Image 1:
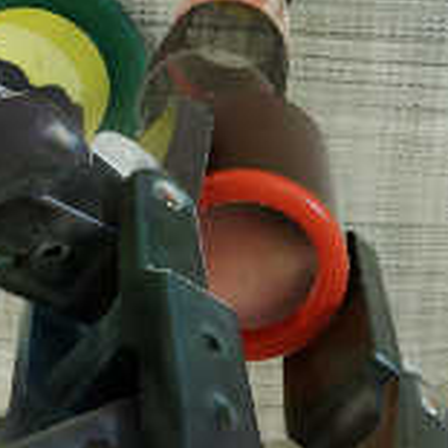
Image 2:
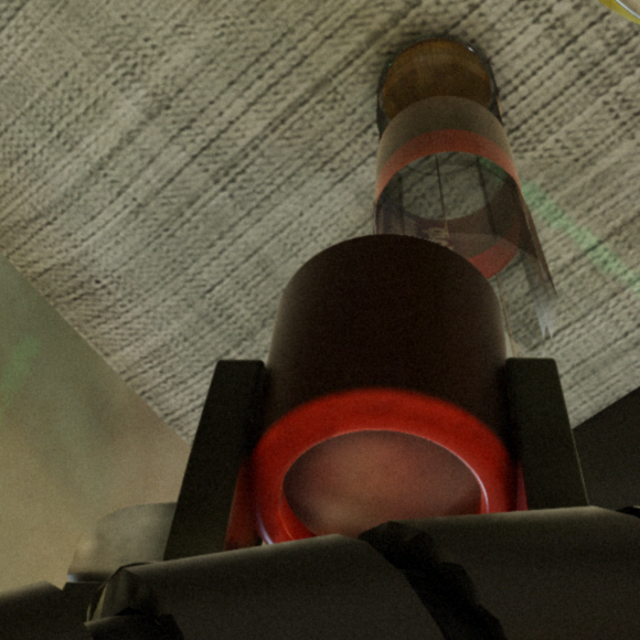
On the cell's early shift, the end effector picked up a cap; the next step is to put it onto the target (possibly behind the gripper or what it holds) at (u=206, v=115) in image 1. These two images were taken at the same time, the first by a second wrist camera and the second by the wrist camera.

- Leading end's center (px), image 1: (243, 171)
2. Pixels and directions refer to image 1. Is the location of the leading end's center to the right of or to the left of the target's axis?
Right
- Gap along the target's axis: 0.65 cm
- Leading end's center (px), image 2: (388, 330)
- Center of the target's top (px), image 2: (463, 314)
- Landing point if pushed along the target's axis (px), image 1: (246, 157)
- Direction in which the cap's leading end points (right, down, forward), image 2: [0.06, -0.50, 0.87]
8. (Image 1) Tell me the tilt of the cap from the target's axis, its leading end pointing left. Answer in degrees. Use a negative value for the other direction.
3
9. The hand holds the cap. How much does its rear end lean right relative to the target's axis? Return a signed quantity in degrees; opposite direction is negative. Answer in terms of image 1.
3
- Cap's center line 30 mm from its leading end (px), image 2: (386, 461)
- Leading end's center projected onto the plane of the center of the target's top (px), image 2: (388, 309)
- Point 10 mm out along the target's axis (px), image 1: (200, 136)
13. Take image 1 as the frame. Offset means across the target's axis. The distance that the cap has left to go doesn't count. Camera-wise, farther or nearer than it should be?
Farther
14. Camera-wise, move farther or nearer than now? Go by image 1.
Nearer
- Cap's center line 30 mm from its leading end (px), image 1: (236, 249)
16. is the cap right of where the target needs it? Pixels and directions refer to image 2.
no
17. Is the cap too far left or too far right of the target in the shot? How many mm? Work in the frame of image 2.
Left, 12.9 mm
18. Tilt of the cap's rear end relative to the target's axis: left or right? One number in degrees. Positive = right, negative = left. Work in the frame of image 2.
-1
